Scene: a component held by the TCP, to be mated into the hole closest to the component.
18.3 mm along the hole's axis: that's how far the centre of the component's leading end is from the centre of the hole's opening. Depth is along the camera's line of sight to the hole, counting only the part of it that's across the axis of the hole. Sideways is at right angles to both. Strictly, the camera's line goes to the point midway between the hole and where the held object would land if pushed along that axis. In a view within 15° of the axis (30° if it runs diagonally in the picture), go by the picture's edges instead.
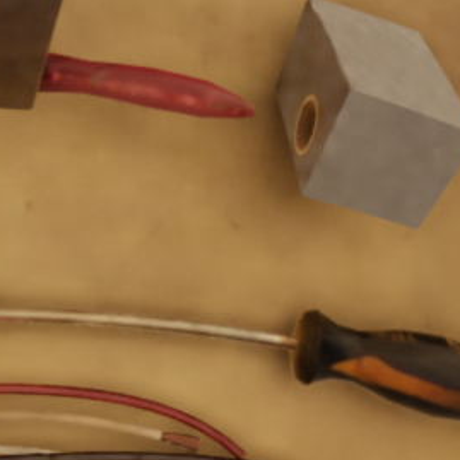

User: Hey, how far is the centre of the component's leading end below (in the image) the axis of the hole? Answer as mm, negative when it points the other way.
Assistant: 0

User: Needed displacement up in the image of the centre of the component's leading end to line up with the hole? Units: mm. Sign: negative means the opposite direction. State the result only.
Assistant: 0

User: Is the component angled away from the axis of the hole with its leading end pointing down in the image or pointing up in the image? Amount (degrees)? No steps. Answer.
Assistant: down, 3°

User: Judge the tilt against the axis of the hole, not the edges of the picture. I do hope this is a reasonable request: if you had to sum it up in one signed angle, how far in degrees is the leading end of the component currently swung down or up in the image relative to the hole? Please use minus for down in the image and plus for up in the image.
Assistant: -3°

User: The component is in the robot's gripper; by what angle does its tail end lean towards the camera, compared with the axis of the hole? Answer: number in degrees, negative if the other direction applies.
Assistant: +10

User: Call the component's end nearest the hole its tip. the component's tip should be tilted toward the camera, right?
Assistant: yes

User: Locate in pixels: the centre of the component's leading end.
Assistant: (252, 111)

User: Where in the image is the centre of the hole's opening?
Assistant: (305, 124)

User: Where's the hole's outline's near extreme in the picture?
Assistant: (314, 127)

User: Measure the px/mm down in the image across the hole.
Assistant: 2.7

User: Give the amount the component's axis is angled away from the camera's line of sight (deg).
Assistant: 68°

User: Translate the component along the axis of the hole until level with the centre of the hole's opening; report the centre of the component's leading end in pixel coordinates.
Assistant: (305, 124)

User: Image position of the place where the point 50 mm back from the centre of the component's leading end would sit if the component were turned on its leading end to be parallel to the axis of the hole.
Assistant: (96, 87)
